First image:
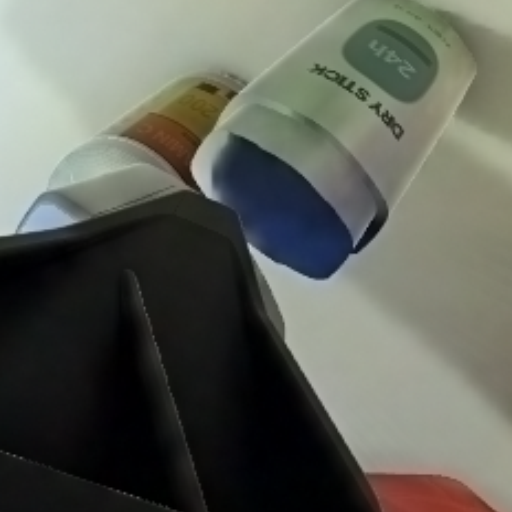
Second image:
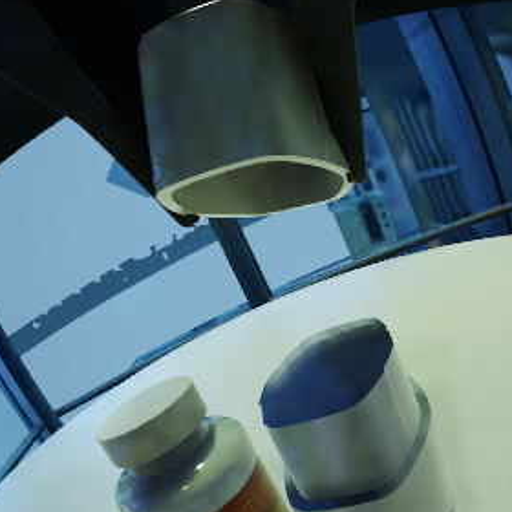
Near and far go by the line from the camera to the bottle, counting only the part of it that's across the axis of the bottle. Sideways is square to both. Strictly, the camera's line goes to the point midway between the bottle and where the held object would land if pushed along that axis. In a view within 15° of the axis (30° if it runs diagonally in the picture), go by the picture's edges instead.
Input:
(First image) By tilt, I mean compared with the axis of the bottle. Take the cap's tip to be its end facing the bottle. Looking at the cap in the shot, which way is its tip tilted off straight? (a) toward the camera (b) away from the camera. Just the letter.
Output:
b

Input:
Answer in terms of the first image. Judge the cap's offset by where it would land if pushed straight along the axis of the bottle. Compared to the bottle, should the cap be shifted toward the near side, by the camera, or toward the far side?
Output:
Toward the far side, 0.7 mm.

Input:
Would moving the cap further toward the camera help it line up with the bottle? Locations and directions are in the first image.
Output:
No

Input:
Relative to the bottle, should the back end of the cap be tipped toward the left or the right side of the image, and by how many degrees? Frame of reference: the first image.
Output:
Toward the right side, 13.5 degrees

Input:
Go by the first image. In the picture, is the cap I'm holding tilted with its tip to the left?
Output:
No

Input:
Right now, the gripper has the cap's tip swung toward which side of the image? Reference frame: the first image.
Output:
Right

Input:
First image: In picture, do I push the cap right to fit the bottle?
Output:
Yes

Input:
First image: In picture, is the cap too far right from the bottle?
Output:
No

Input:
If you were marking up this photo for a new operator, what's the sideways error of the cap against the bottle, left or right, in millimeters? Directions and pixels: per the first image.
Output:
Left, 3.2 mm
